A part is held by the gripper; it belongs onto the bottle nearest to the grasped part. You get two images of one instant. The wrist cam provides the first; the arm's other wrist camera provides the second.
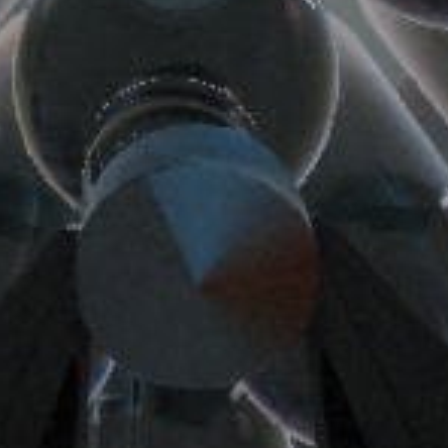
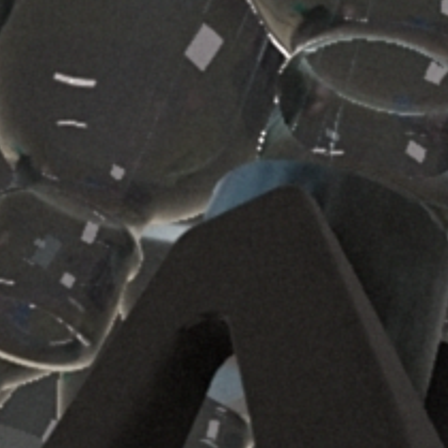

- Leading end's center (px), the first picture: (195, 229)
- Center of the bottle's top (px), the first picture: (173, 212)
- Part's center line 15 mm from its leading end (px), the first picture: (196, 277)
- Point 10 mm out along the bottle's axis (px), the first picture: (172, 248)
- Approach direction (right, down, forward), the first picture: [-0.02, -0.23, 0.97]
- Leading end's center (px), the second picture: (332, 236)
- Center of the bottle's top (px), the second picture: (350, 221)
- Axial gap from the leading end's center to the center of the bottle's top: 4 mm
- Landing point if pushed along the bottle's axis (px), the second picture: (340, 206)
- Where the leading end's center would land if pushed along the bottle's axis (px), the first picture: (195, 215)

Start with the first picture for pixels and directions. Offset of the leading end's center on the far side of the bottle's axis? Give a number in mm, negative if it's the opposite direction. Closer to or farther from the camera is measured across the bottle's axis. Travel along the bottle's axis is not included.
0

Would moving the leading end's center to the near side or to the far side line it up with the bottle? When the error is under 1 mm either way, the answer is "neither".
neither

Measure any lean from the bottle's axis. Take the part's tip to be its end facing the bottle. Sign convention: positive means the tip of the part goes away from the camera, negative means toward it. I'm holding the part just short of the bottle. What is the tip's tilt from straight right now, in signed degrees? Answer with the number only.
5.3

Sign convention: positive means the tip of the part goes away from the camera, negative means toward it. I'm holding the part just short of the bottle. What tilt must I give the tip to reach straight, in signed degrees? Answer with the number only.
-5.3

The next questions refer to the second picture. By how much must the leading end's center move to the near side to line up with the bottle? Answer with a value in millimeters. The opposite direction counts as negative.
-2
